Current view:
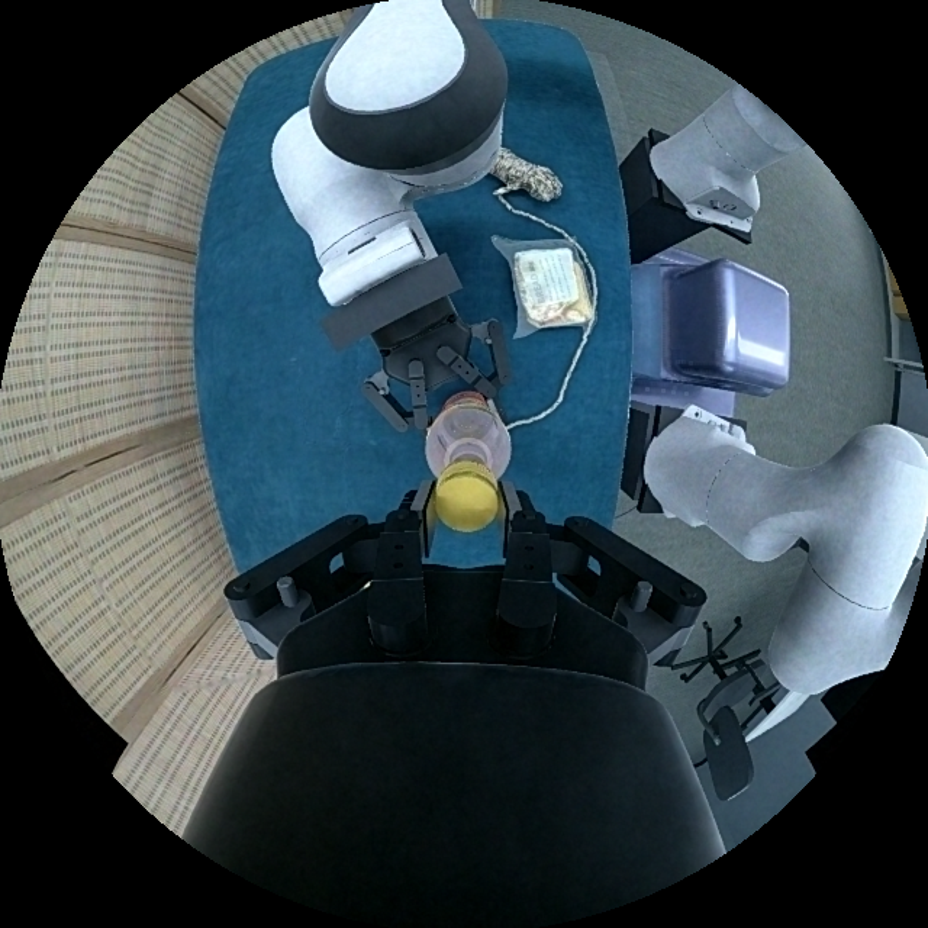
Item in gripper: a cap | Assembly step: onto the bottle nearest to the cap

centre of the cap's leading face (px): (467, 488)
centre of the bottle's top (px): (468, 470)
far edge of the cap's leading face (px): (466, 514)
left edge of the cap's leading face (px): (437, 487)
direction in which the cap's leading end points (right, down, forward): [0.01, -0.30, 0.95]
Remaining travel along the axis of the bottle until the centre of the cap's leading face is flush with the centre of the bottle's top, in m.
Unclear from this far: about 0.0180 to 0.0390 m. A closer look would help.
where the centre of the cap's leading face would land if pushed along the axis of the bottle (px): (467, 467)
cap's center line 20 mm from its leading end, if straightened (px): (466, 504)
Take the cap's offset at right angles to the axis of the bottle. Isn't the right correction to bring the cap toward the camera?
No
